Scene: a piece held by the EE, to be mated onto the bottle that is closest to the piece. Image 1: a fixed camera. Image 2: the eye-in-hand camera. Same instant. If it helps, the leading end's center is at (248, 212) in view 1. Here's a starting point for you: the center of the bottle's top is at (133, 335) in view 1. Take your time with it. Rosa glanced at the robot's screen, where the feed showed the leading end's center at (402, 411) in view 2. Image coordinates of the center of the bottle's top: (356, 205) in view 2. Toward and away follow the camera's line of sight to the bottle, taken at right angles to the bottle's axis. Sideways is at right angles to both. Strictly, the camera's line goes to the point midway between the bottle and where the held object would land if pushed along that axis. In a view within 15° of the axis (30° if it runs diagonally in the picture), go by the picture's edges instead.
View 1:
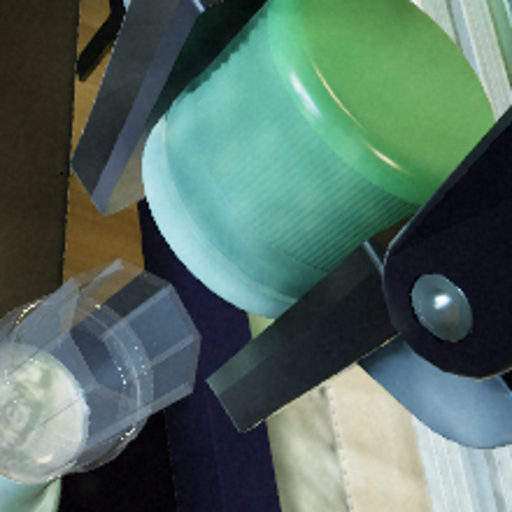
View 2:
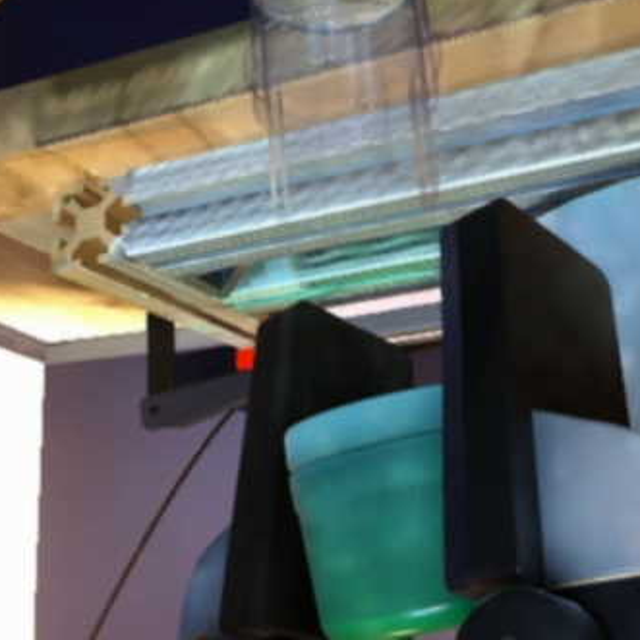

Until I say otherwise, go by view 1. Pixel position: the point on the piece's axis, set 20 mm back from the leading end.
(396, 75)

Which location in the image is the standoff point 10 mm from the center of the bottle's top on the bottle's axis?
(178, 302)

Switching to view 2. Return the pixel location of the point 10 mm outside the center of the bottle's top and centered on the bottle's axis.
(363, 285)

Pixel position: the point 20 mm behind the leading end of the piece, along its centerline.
(445, 611)

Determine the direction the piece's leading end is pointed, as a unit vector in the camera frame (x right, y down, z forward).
[-0.20, -0.92, 0.34]

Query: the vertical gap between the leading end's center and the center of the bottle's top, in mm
25.0 mm

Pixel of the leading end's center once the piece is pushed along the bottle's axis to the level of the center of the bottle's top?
(380, 196)

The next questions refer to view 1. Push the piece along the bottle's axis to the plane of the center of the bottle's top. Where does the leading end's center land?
(121, 308)

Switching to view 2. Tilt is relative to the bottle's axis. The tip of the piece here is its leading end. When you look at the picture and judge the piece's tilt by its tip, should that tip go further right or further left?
The tip should go further right.

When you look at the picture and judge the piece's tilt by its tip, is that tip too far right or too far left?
The tip is too far left.

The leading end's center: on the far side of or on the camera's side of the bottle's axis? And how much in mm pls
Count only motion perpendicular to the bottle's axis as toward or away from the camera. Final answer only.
camera's side, 2.0 mm

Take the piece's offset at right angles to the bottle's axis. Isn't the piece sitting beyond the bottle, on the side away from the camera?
No

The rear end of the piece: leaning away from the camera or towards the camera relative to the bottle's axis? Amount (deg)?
towards, 1°

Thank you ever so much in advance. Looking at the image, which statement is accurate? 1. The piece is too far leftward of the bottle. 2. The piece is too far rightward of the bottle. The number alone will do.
2

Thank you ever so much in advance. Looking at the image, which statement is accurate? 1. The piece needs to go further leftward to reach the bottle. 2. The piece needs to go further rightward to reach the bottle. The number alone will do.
1

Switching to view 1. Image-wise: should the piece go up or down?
Down
